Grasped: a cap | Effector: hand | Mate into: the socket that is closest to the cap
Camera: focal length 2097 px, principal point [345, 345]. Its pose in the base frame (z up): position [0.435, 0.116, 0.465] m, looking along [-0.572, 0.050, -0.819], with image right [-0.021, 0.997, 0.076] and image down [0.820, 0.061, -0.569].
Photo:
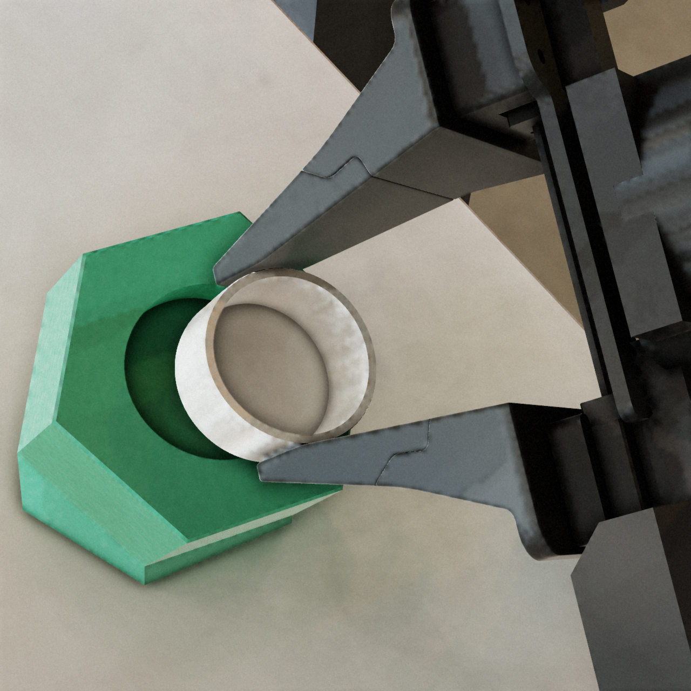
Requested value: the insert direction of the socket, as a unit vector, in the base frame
[-0.30, -0.31, -0.90]
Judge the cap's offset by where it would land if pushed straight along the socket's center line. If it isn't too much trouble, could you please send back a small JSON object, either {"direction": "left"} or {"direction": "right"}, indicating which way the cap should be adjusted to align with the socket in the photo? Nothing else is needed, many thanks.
{"direction": "left"}
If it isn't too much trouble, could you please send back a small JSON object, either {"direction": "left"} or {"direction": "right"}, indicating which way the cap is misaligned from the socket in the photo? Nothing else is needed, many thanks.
{"direction": "right"}
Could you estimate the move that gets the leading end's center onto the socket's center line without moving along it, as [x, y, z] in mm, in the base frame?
[-2.8, -5.6, 2.8]
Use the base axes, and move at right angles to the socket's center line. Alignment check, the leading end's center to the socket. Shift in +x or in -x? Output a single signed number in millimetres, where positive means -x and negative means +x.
+2.8
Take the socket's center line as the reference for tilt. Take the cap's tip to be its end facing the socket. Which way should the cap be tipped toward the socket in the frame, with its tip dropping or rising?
rising
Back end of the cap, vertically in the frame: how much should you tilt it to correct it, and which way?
3°, down
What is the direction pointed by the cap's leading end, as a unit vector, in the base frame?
[-0.23, -0.40, -0.89]
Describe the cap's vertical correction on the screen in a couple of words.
Move it up
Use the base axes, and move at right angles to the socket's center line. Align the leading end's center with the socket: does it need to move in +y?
No
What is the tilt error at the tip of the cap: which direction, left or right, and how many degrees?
Left, 6°
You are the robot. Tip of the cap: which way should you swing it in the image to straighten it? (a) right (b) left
a
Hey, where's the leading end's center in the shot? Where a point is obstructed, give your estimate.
[253, 381]
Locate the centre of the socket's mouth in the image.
[214, 372]
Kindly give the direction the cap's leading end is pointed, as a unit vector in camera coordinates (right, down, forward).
[-0.46, 0.29, 0.84]
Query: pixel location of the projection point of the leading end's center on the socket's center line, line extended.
[228, 361]
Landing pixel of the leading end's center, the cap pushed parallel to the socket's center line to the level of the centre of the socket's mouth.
[239, 391]
